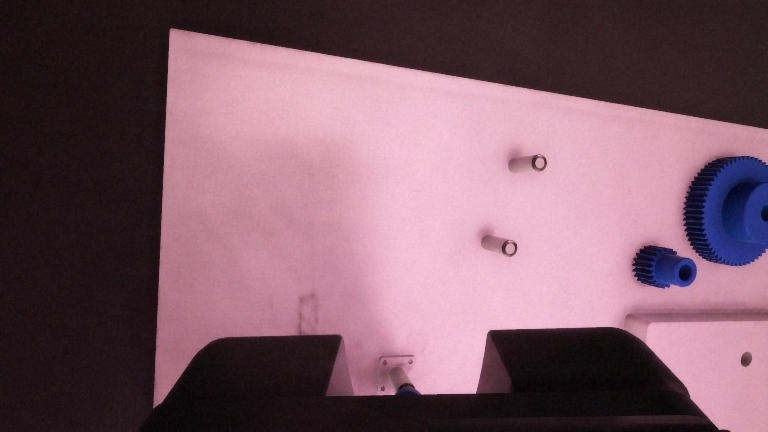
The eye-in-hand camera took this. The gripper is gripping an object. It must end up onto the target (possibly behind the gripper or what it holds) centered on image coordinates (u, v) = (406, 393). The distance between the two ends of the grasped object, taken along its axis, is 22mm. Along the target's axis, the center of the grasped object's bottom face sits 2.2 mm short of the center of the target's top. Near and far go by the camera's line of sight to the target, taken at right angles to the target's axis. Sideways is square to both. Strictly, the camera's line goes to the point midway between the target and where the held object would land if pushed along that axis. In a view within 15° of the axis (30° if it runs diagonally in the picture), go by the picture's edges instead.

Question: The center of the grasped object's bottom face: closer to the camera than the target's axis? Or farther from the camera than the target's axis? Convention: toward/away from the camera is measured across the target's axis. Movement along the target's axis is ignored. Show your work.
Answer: Leading end at (408, 404), target at (406, 393)
Gap along the axis ≈ 2.2 mm
Pushed straight on, it lands at (406, 401)
Its miss has a component of 7.1 px farther from the camera
Scale that way ≈ 2.11 px/mm
Offset = 7.1 / 2.11 = 3.4 mm
Answer: Farther
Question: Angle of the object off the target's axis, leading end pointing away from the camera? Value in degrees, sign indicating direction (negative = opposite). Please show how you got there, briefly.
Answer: Leading end at (408, 404)
10 mm back along its center line: (408, 415)
If it were straight, that would be at (415, 419)
The difference has a component of 5.8 px closer to the camera
At about 2.26 px/mm, that's 5.8 / 2.26 = 2.6 mm
Its tail end leans asin(2.6 / 10) = 15° that way, so its leading end points farther from the camera
Answer: 15
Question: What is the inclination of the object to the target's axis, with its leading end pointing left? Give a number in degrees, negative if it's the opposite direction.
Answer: -10
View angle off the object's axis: 23°
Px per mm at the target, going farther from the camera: 2.1
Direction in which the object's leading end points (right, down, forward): [0.04, 0.07, 1.00]
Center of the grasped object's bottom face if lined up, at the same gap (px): (408, 395)
